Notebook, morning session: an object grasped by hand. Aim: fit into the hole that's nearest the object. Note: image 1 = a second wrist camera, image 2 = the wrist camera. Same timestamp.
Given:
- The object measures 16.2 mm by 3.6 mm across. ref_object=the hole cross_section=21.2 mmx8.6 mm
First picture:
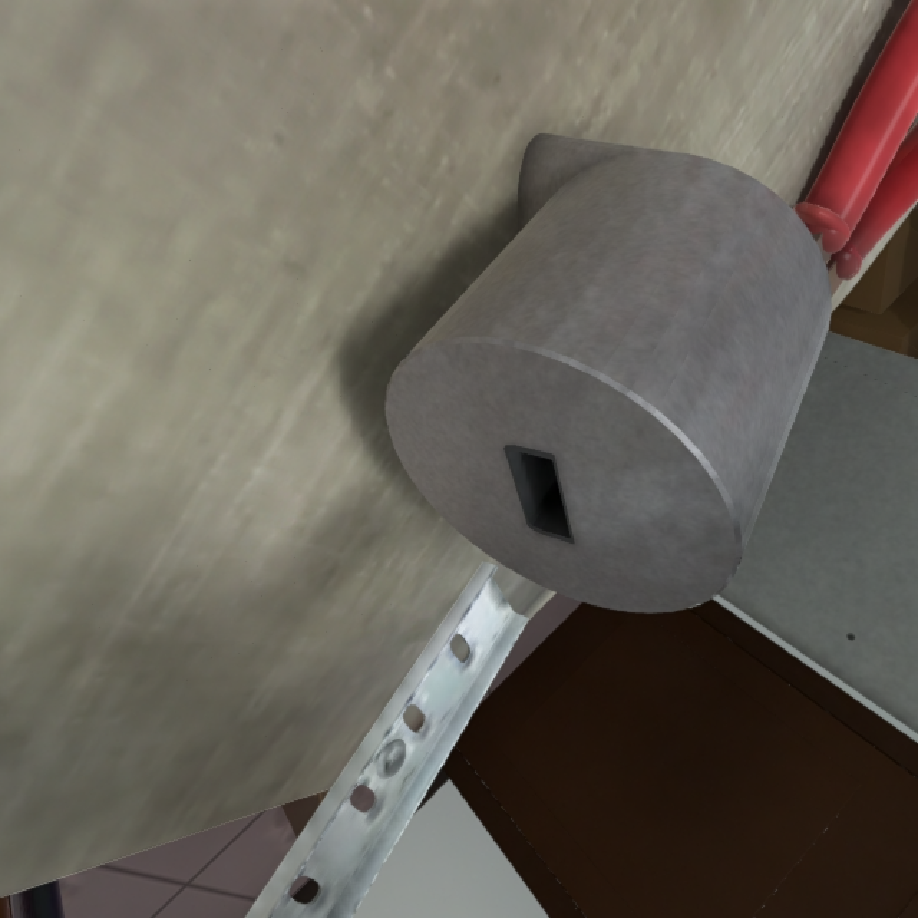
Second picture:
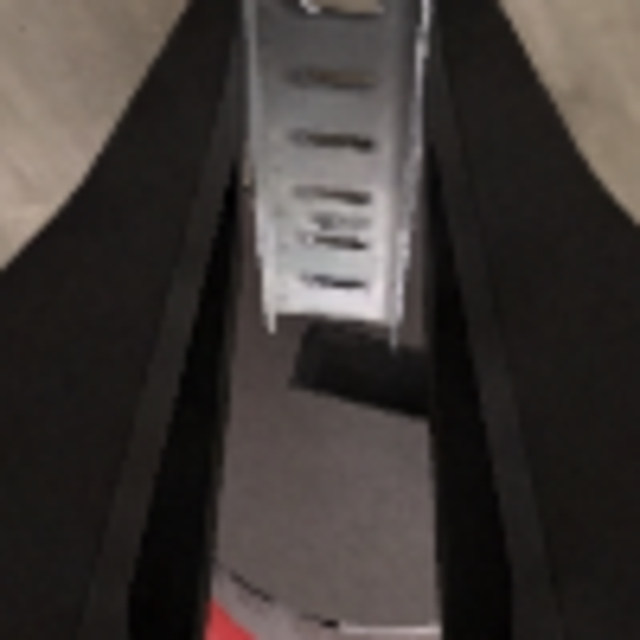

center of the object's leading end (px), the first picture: (505, 590)
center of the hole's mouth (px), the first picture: (540, 495)
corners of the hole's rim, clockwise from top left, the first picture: (506, 448), (552, 459), (571, 538), (530, 526)
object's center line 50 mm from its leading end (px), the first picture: (319, 886)
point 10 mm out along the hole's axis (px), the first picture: (513, 538)
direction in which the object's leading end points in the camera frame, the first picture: [0.54, -0.70, 0.47]
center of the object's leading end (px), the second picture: (333, 327)
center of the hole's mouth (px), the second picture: (385, 375)
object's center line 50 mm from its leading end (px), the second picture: (334, 159)
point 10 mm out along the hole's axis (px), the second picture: (389, 355)
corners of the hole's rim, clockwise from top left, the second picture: (316, 325), (469, 365), (455, 426), (300, 385)
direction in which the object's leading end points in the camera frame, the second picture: [0.06, 0.42, 0.91]
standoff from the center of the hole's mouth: 15.9 mm
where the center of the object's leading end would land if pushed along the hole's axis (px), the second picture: (331, 361)
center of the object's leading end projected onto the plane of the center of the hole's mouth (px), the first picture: (547, 522)
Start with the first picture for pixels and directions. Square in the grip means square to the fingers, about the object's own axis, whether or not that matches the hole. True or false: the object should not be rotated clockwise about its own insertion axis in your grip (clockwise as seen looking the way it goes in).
True
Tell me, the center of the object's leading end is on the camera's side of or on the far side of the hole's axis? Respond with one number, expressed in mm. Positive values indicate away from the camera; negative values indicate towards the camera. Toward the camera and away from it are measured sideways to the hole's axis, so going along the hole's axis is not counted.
6.6
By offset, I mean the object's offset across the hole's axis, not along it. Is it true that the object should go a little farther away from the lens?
No
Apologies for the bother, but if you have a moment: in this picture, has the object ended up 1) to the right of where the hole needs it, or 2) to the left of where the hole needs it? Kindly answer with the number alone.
1
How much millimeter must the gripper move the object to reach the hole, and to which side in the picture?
3.5 mm to the left
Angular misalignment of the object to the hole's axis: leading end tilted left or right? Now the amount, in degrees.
right, 1 deg
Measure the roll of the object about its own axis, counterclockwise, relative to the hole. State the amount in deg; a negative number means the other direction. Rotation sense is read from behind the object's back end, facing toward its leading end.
8
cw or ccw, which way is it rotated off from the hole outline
ccw
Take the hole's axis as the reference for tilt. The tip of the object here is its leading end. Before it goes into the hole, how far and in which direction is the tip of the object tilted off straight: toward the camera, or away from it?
2° toward the camera
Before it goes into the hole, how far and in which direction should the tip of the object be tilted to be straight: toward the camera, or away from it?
2° away from the camera
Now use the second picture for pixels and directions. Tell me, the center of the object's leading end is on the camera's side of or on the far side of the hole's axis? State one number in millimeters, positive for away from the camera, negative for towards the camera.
0.9
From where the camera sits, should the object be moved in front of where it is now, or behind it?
in front
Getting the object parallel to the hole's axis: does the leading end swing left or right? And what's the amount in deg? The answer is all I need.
left, 1 deg
